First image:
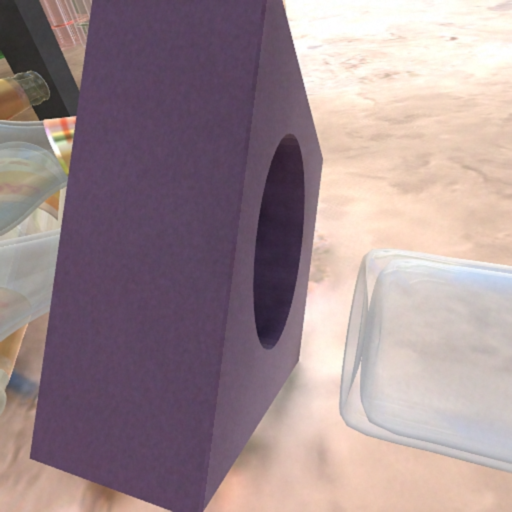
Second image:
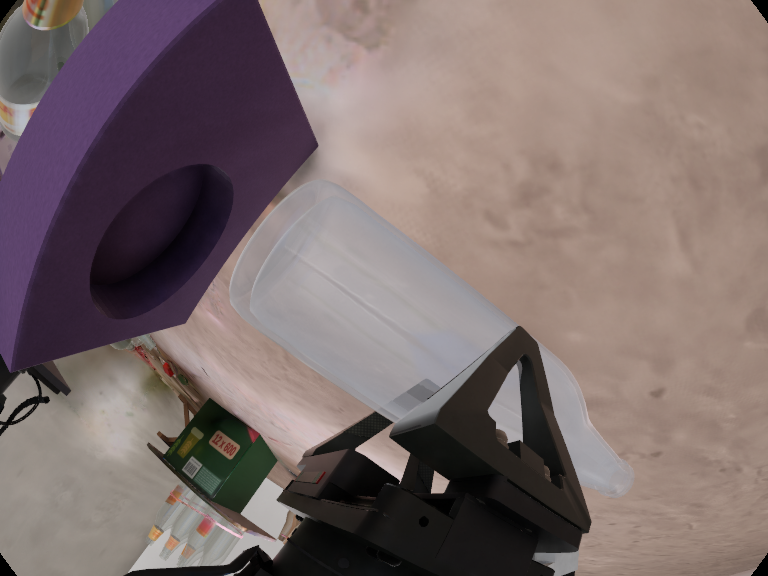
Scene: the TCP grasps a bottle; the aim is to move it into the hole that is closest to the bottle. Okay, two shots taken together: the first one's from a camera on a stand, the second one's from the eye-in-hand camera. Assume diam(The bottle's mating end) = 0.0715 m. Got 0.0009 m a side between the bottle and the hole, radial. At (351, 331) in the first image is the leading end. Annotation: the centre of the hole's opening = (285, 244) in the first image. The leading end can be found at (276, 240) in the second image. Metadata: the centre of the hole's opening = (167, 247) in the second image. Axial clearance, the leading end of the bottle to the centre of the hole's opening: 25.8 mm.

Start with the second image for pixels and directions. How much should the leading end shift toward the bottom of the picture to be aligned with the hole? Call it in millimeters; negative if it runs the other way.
+33
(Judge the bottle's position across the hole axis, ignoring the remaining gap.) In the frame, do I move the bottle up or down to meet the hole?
down
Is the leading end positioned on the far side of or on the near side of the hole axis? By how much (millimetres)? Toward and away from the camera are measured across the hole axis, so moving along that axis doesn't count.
24 mm to the far side
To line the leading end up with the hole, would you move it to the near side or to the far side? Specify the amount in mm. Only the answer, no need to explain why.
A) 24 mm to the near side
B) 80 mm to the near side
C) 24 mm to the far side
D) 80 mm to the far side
A
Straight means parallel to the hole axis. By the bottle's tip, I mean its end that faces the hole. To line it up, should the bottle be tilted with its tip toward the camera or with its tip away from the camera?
Tilt it 2° with its tip away from the camera.
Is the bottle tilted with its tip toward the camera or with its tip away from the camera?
It's tilted 2° with its tip toward the camera.
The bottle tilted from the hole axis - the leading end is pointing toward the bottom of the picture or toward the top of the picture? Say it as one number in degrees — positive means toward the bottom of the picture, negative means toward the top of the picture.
+3
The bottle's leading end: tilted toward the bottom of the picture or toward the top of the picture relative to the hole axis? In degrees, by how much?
3° down
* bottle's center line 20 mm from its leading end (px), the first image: (403, 342)
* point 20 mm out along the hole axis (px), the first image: (343, 250)
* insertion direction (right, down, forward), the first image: [-0.95, -0.11, 0.28]
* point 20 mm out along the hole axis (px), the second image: (199, 280)
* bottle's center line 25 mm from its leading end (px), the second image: (320, 273)
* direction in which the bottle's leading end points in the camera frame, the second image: [-0.80, -0.59, -0.09]
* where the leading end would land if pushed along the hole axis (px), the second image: (237, 206)
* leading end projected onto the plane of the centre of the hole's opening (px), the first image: (288, 320)
